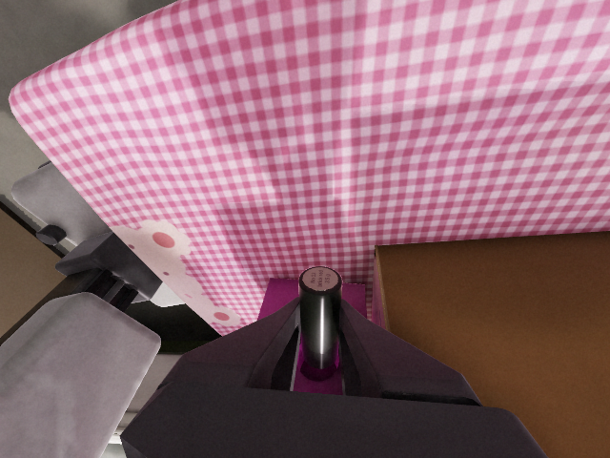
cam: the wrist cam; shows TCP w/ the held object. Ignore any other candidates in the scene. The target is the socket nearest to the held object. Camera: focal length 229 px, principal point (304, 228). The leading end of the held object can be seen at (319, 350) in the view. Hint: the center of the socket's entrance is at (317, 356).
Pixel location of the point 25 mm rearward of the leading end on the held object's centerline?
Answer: (320, 320)
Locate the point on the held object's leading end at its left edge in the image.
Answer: (301, 351)
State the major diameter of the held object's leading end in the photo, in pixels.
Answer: 37
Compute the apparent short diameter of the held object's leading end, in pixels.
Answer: 34
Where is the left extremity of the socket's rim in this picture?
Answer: (296, 357)
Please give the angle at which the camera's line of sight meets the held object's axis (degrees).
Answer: 35
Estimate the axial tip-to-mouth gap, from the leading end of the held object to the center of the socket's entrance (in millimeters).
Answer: 9.1
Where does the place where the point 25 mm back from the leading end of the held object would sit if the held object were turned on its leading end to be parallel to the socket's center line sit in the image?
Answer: (318, 330)
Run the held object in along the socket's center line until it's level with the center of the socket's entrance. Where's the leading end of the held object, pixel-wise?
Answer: (320, 357)
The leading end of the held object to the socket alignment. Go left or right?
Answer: Left
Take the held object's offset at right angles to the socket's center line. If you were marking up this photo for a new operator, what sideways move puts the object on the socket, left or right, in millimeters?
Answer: Left, 1.6 mm
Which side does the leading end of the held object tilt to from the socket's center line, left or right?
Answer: Left
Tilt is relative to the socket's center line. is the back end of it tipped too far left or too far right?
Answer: right
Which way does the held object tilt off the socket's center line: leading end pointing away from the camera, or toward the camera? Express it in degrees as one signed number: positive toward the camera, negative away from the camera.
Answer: 13
